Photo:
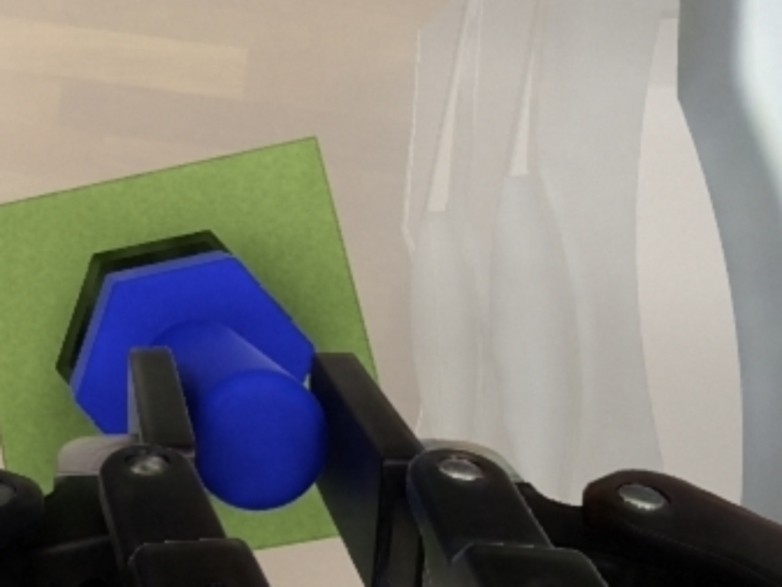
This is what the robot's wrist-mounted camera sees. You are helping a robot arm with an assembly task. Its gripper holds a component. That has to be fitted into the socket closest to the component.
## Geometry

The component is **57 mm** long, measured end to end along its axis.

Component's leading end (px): (182, 360)
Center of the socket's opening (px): (173, 345)
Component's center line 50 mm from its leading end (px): (251, 432)
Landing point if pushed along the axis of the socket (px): (182, 359)
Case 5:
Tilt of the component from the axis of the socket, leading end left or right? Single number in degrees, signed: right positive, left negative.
-12
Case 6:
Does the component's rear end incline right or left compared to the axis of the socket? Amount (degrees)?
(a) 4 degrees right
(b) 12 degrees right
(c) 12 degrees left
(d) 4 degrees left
b
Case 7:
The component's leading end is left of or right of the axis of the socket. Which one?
Right
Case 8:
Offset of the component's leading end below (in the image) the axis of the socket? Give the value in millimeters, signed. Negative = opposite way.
3.0
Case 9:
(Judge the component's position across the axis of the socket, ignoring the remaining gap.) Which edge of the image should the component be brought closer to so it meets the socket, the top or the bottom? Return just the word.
top
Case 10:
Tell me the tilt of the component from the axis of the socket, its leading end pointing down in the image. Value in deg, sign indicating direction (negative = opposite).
-12
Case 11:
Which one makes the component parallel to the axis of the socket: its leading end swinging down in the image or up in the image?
Down
